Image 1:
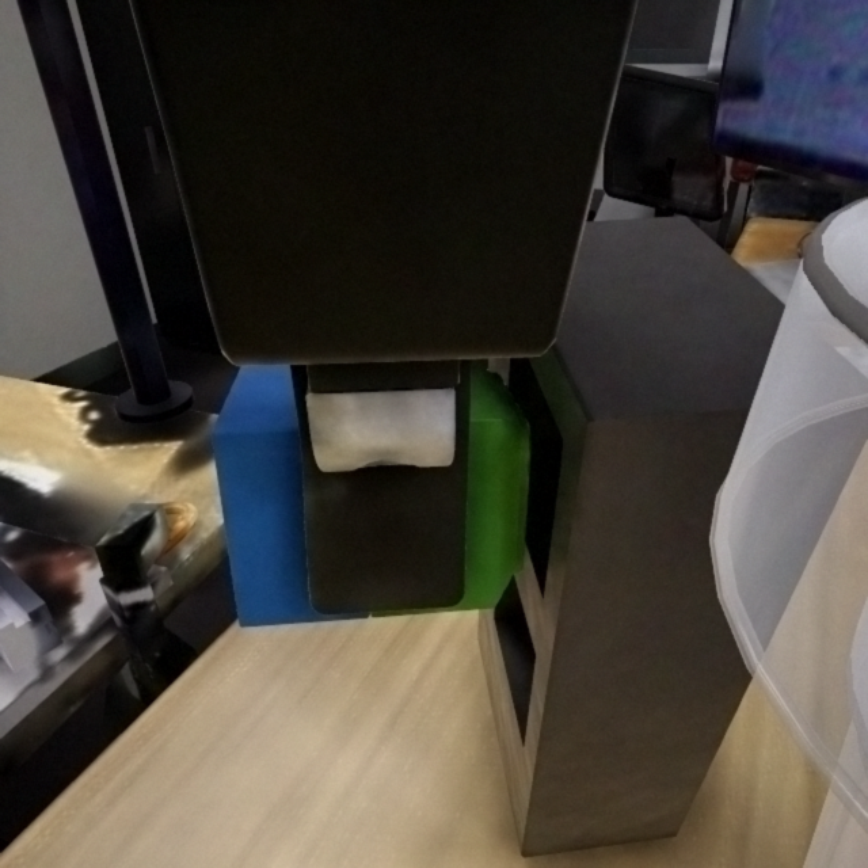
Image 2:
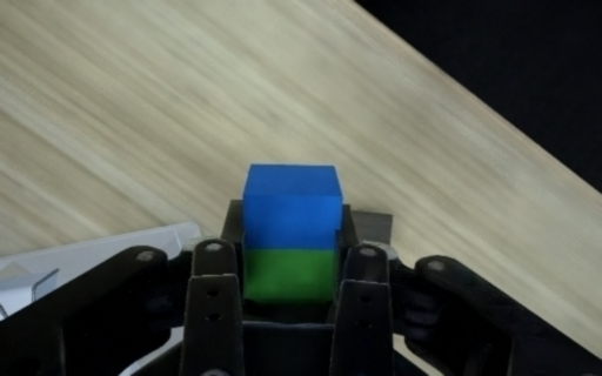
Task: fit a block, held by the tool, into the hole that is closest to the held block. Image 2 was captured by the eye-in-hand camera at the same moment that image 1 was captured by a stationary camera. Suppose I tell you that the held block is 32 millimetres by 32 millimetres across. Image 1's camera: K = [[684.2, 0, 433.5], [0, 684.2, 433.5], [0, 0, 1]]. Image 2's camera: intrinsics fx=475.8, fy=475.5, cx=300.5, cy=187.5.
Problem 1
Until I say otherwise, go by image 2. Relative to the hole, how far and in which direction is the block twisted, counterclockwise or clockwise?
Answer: It's twisted 14° counterclockwise.

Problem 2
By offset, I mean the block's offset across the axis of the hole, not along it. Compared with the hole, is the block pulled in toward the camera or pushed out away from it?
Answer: Pushed out

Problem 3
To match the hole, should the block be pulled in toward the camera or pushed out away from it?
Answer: Pulled in

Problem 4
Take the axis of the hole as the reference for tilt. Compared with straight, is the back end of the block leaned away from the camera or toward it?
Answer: Toward the camera

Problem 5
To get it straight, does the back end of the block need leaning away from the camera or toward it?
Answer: Away from the camera
